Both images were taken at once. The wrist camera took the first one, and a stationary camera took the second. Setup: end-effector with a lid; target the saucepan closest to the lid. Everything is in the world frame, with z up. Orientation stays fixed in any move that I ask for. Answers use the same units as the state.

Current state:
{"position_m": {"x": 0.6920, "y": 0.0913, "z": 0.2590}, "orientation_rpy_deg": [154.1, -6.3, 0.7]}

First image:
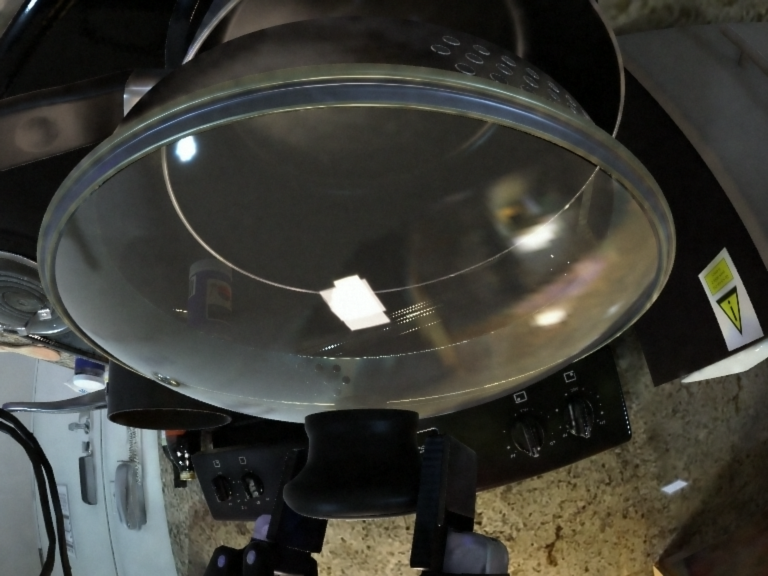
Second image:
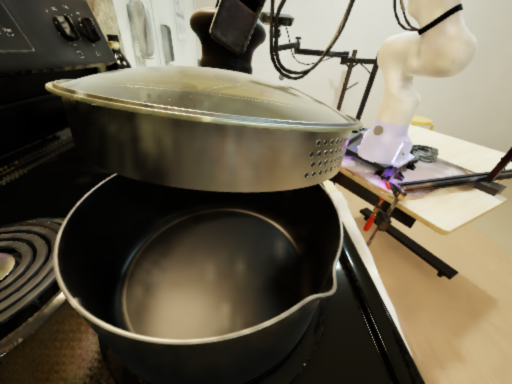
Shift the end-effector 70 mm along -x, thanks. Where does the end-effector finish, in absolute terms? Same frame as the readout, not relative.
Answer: {"x": 0.6220, "y": 0.0913, "z": 0.2590}

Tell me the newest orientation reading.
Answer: [154.1, -6.3, 0.7]
